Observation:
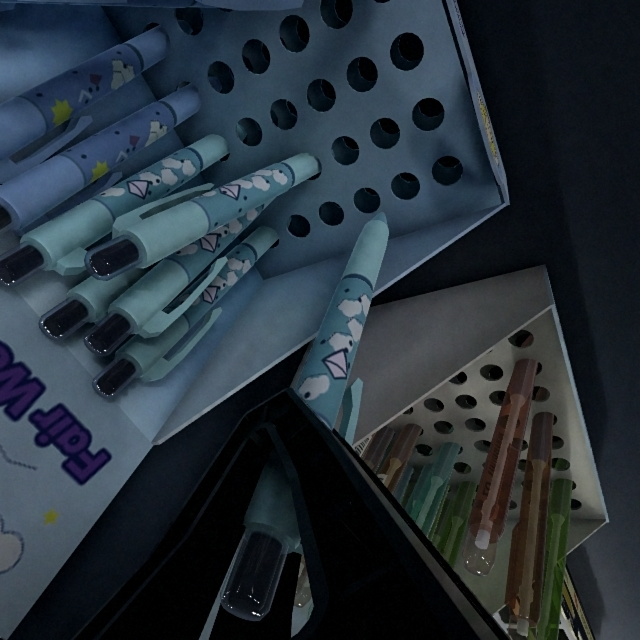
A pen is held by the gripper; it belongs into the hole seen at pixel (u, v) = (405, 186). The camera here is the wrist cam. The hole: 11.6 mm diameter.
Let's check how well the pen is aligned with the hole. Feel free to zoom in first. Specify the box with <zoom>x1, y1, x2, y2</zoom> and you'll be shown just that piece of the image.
<zoom>320, 140, 450, 270</zoom>
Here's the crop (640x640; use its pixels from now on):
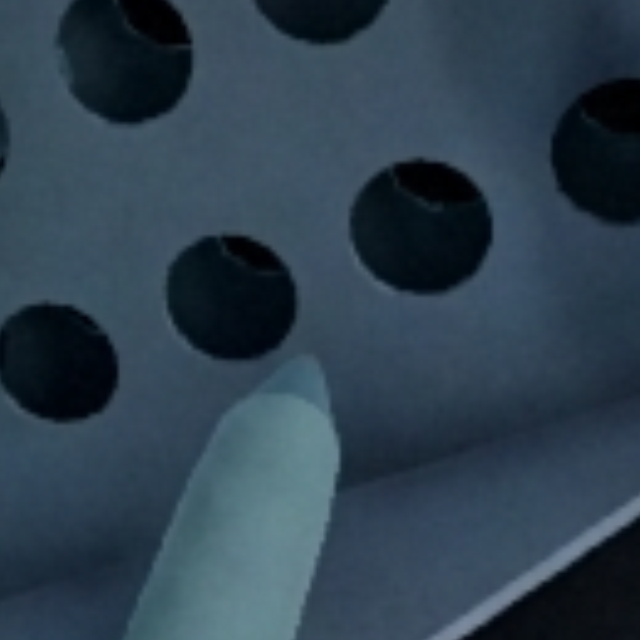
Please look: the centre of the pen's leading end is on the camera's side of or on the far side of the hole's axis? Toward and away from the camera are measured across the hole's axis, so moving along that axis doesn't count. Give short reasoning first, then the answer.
Leading end at (305, 367), hole at (419, 230)
Gap along the axis ≈ 18.3 mm
Pushed straight in, it lands at (339, 275)
Its miss has a component of 66.8 px away from the camera
Scale that way ≈ 11.71 px/mm
Offset = 66.8 / 11.71 = 5.7 mm
Answer: far side
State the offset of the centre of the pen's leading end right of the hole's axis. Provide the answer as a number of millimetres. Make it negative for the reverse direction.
-5.1
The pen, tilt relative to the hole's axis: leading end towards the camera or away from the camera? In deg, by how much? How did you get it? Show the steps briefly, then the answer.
If it were straight, the pen would be seen about 26° from end-on
It's seen about 27° from end-on
Its back end leans 27 - 26 = 1° away from the camera, so its leading end points towards the camera
Answer: towards, 1°
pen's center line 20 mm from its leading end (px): (261, 492)
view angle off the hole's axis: 22°
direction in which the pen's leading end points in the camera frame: [0.26, -0.61, 0.75]
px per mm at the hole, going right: 12.3
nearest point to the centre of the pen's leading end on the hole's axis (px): (391, 321)
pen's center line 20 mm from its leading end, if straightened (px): (262, 486)
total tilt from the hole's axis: 1°
